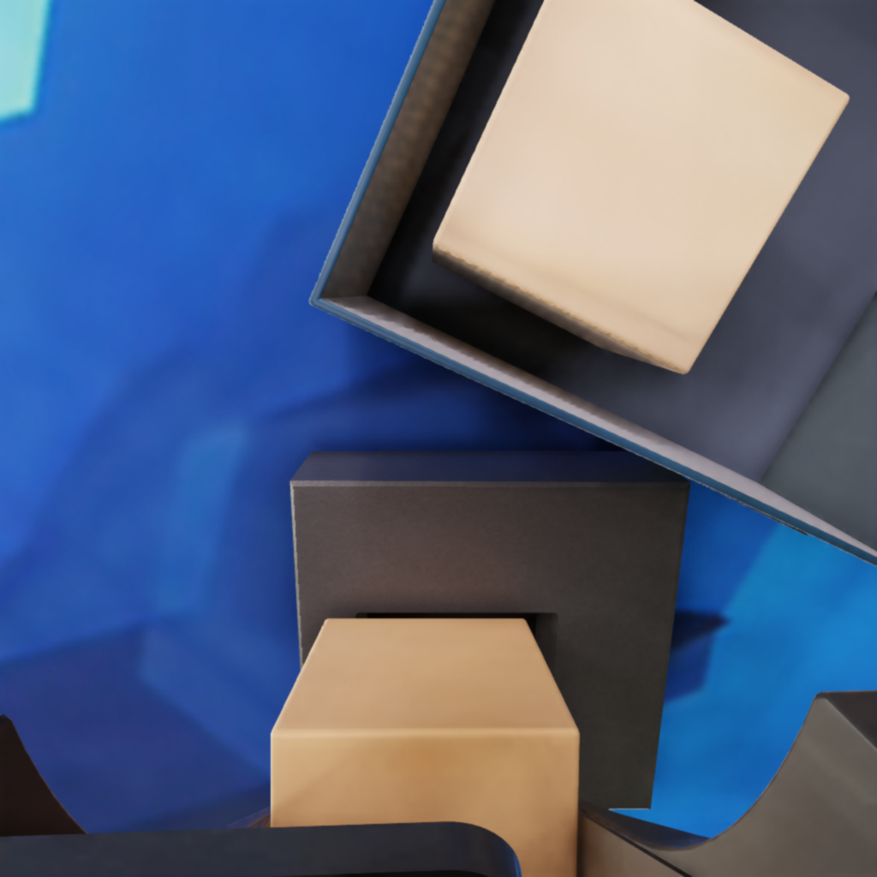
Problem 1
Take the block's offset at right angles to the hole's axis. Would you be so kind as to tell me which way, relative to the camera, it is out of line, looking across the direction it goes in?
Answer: Toward the camera
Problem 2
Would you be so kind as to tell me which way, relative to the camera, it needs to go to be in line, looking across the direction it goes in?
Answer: Away from the camera
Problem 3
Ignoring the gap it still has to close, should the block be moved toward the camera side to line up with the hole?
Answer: No
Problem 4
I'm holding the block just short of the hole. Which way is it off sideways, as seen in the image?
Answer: Left.
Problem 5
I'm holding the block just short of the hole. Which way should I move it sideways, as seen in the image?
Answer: Right.
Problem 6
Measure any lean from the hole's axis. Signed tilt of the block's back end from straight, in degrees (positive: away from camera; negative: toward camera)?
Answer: -11°
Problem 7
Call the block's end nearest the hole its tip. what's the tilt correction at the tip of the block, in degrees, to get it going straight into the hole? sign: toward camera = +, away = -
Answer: +11°
